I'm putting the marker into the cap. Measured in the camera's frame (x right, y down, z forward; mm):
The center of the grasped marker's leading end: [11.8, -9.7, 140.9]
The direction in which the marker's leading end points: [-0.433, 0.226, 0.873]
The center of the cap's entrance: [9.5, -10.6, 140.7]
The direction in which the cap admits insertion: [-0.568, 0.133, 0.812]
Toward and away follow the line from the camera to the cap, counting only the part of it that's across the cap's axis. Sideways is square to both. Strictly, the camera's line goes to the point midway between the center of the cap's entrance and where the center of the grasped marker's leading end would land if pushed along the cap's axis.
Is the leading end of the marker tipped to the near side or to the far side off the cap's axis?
Far side

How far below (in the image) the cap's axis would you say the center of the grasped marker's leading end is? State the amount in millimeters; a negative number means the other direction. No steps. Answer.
2

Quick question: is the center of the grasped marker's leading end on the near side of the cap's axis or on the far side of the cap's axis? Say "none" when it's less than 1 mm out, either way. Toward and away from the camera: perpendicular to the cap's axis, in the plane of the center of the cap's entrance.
Far side

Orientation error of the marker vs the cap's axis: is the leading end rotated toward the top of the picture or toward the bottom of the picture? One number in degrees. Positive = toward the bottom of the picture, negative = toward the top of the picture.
7
